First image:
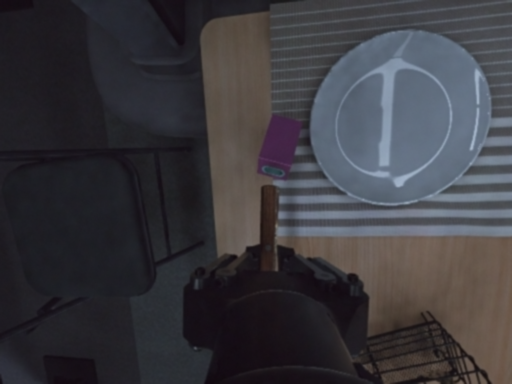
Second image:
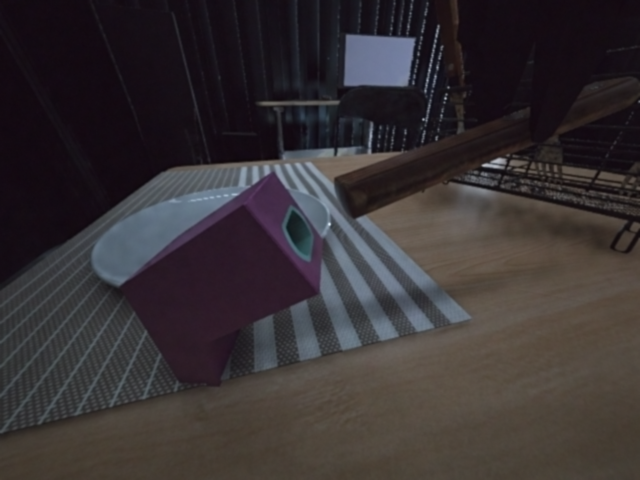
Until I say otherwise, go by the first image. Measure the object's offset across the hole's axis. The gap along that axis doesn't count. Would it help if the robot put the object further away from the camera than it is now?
Yes
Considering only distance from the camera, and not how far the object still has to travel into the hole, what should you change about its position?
Move it farther from the camera
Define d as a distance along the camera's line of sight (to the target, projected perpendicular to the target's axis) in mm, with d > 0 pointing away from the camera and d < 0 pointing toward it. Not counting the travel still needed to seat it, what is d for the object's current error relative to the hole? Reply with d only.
-3.0
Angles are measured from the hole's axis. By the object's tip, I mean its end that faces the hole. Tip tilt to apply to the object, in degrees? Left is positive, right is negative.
-13°
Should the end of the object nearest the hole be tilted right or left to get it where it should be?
right
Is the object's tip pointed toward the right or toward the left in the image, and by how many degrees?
Toward the left, 13°
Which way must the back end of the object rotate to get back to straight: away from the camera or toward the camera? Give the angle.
Toward the camera, 14°
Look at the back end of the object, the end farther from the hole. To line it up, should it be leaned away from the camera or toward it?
Toward it
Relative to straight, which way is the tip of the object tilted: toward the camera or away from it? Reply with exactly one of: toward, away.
toward
